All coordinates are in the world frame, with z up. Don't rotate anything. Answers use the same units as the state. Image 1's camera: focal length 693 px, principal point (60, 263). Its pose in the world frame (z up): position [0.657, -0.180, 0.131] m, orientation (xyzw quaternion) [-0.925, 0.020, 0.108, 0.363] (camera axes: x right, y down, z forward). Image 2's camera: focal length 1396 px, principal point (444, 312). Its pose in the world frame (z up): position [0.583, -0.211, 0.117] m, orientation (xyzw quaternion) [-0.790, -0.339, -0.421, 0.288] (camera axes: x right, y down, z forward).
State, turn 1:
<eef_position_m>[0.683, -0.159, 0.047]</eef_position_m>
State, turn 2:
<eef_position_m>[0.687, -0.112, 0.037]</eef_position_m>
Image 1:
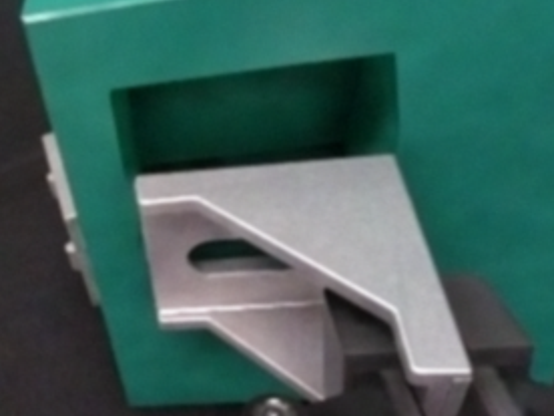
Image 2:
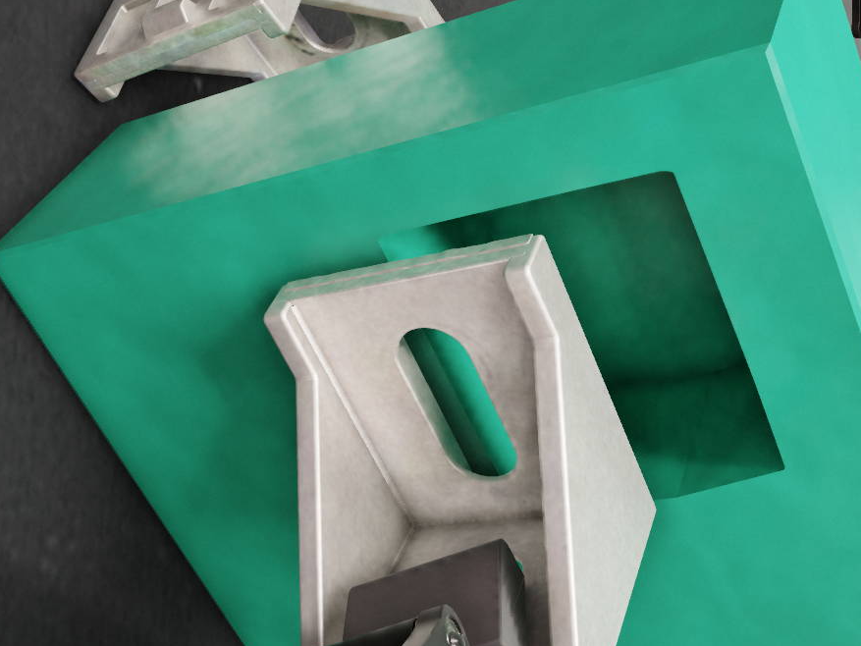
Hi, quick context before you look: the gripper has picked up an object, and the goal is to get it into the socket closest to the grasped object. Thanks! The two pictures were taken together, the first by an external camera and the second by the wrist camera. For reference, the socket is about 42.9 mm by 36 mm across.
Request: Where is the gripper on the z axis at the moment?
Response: 0.037 m
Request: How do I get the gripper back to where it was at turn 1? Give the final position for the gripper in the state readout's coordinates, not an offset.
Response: [0.683, -0.159, 0.047]
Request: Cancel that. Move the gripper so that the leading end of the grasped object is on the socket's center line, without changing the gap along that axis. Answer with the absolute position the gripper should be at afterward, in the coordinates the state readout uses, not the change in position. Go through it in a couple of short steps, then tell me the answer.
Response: Now at [0.687, -0.112, 0.037]
Move by [-0.001, 0.000, 0.014]
x: 0.687 - 0.001 = 0.686
y: -0.112 + 0.000 = -0.112
z: 0.037 + 0.014 = 0.051
Answer: [0.686, -0.112, 0.051]
